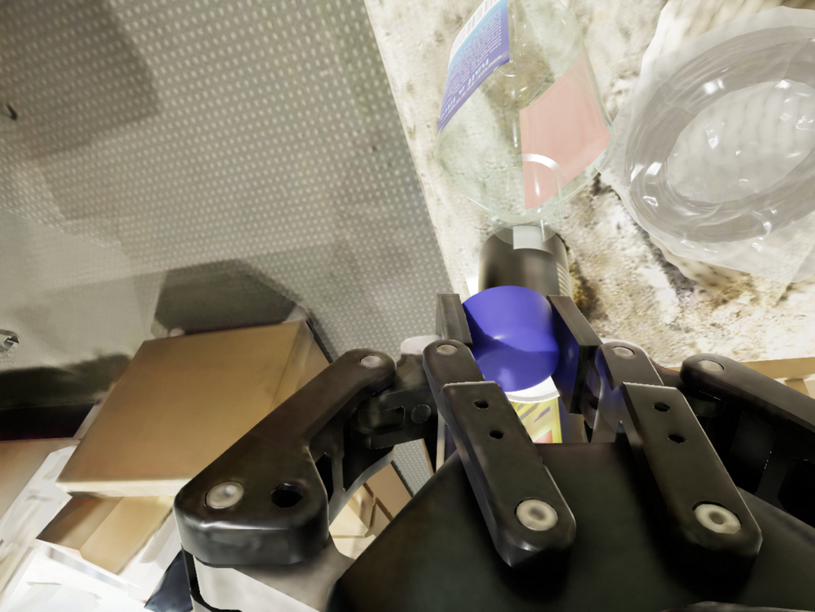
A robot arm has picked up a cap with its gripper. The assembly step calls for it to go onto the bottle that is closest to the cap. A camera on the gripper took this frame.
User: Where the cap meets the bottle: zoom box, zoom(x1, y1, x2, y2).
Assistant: zoom(360, 100, 700, 440)
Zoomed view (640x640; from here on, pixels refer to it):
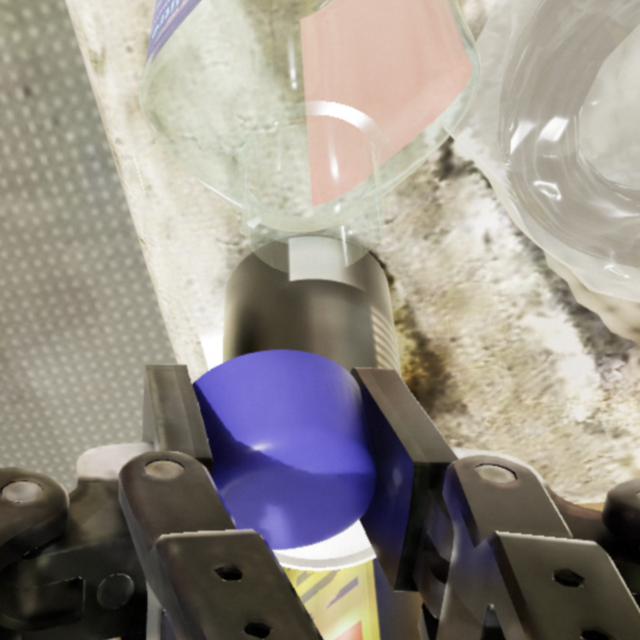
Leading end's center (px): [268, 412]
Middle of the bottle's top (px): [312, 221]
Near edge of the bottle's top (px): [312, 160]
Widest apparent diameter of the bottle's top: 144 px
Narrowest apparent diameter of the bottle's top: 114 px
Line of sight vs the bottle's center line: 36°
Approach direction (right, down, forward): [0.12, -0.71, 0.69]
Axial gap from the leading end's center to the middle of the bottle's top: 33.5 mm
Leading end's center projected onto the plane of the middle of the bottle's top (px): [267, 287]

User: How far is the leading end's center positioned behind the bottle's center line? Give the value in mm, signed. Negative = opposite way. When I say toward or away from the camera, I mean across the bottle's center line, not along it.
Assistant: +14.9

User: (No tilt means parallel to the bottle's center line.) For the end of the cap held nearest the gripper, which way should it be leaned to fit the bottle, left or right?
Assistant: left

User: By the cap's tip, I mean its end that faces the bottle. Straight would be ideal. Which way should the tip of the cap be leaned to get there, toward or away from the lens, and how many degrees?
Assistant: Away from the lens, 3°

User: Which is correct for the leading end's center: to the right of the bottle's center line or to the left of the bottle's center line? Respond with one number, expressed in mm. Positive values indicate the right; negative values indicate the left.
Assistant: -8.8

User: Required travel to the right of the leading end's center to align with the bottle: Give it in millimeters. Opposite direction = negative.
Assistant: +8.8
